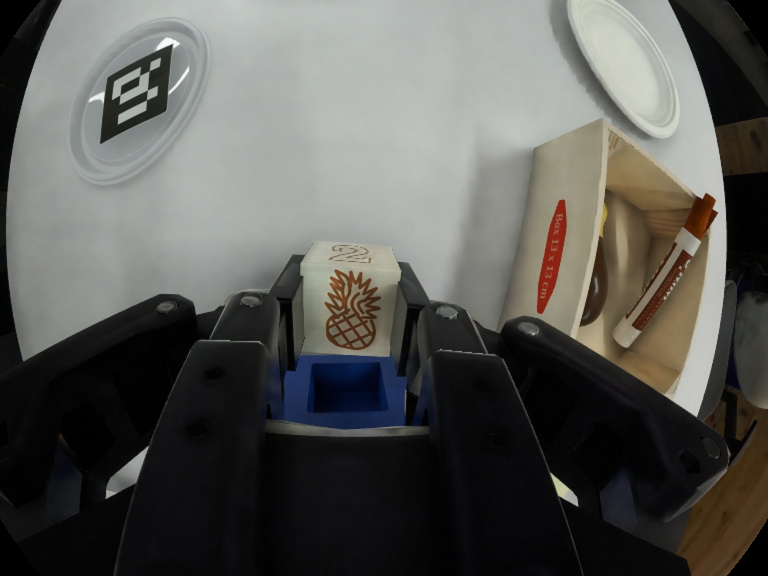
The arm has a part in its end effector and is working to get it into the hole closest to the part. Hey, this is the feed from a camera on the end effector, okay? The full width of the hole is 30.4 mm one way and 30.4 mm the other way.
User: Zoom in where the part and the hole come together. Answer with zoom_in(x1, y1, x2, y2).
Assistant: zoom_in(250, 220, 480, 450)
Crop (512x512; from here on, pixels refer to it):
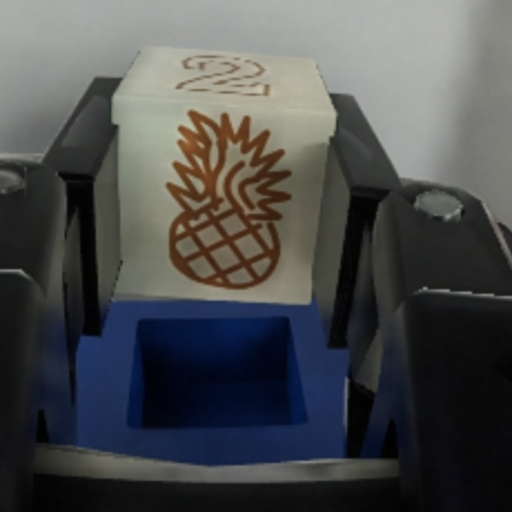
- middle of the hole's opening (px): (215, 368)
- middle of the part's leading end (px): (214, 250)
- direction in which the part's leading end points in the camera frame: [-0.11, 0.93, 0.36]
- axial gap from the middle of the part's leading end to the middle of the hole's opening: 25.4 mm
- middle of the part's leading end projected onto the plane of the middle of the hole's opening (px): (217, 368)
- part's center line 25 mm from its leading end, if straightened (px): (213, 104)
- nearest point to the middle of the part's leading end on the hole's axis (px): (212, 250)

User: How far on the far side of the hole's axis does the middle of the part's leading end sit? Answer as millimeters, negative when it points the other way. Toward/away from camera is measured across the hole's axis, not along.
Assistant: -0.1

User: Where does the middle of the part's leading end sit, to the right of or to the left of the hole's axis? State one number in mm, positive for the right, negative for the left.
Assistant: 0.4

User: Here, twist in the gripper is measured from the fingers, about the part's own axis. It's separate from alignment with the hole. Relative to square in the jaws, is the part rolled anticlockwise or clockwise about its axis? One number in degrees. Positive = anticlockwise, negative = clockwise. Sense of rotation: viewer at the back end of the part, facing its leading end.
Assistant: -1

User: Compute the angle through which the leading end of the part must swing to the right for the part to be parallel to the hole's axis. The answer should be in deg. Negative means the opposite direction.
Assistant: 4

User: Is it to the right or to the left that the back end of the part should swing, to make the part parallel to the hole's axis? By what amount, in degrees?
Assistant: left, 4 degrees

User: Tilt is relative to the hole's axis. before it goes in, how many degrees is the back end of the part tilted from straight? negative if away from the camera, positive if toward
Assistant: -2°
